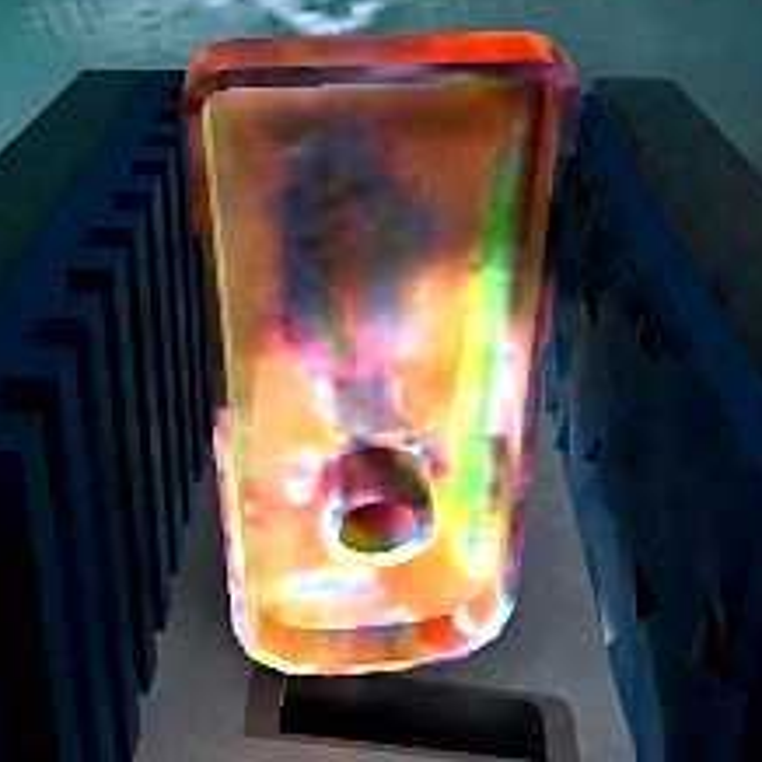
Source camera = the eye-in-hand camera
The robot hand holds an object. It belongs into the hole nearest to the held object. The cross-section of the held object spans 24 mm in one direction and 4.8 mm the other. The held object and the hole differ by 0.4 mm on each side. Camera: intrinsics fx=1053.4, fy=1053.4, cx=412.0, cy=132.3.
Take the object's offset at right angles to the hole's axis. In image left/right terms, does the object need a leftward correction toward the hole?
No
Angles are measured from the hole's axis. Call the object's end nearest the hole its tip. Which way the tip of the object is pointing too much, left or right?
It points too much to the right.
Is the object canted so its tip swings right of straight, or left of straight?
Right
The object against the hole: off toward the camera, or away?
away
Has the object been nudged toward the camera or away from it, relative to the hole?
Away from it
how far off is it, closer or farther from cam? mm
farther, 1 mm
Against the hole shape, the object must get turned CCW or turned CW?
CW
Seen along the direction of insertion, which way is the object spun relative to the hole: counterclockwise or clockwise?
It's spun counterclockwise.
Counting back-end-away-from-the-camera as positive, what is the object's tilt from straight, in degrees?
-3.1 degrees
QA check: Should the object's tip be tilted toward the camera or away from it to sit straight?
The tip should be tilted 3.1° toward the camera.
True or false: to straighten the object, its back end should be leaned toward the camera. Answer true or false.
false
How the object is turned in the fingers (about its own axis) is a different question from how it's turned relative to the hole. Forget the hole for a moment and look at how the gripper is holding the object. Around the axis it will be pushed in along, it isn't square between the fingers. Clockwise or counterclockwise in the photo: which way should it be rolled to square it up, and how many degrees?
clockwise, 5.1 degrees
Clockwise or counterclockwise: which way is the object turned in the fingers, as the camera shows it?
counterclockwise
